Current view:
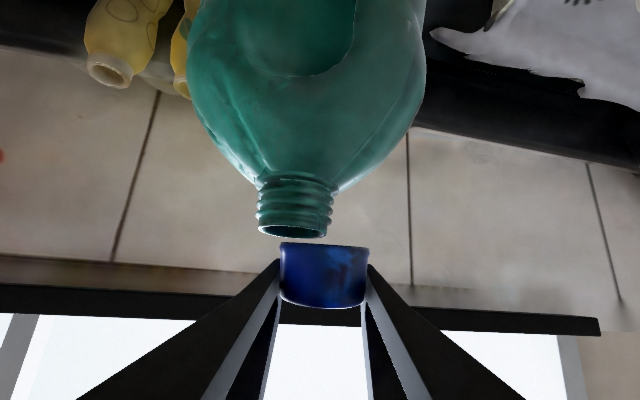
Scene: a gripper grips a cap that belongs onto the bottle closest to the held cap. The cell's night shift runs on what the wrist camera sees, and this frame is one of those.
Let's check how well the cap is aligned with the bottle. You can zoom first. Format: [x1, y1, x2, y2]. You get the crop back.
[190, 150, 440, 400]
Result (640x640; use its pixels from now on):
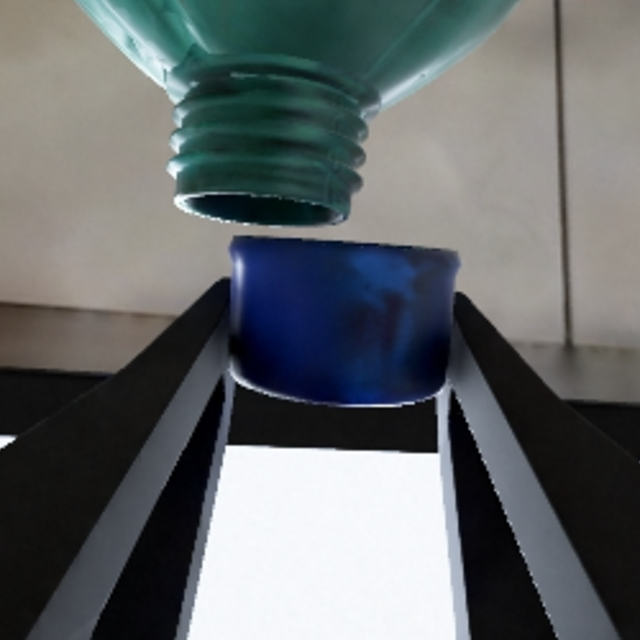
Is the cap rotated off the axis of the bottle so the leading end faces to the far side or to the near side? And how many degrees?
9 degrees to the near side
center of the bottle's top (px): [262, 212]
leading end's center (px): [345, 242]
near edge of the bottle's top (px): [258, 193]
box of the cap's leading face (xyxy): [230, 235, 461, 251]
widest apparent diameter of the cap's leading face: 231 px
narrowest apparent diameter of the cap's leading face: 5 px
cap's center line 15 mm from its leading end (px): [338, 344]
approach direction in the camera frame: [0.07, -0.95, 0.30]
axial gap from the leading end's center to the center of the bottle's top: 3.9 mm
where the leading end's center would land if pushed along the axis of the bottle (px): [346, 217]
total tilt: 9 degrees
